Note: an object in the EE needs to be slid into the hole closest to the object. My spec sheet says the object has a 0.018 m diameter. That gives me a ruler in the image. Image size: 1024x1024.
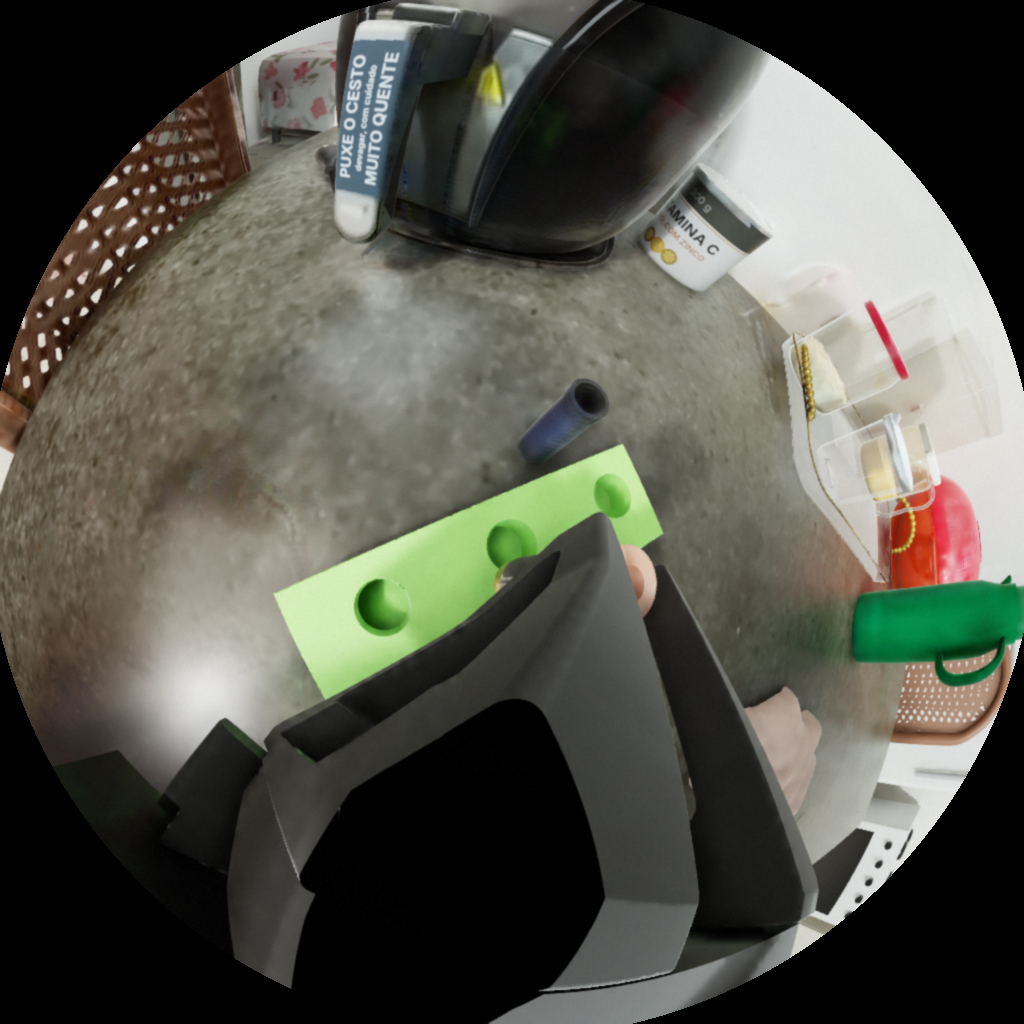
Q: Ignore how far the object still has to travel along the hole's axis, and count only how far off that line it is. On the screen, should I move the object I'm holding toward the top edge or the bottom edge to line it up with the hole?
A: top
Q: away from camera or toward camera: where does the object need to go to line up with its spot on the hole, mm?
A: away from camera, 4.0 mm
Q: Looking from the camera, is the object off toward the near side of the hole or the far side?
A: Near side
